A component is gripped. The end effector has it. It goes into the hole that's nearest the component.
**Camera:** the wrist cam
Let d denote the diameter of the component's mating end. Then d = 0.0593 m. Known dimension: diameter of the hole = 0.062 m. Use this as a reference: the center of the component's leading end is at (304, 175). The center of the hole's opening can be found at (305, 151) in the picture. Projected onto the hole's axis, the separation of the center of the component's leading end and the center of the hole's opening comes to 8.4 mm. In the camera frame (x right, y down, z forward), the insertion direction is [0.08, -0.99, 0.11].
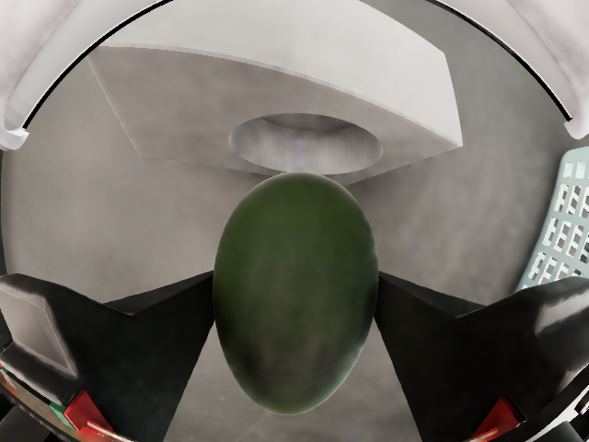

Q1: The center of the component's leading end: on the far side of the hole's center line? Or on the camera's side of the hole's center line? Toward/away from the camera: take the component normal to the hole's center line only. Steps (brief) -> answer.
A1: Leading end at (304, 175), hole at (305, 151)
Gap along the axis ≈ 8.4 mm
Pushed straight in, it lands at (305, 156)
Its miss has a component of 4.9 px away from the camera
Scale that way ≈ 0.86 px/mm
Offset = 4.9 / 0.86 = 5.7 mm
Answer: far side
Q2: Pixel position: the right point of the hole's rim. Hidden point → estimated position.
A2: (379, 159)
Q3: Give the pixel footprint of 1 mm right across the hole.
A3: 2.5
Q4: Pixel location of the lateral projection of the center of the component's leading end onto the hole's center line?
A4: (303, 171)
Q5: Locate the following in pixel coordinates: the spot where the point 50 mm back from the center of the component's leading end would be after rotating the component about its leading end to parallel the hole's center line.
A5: (294, 296)
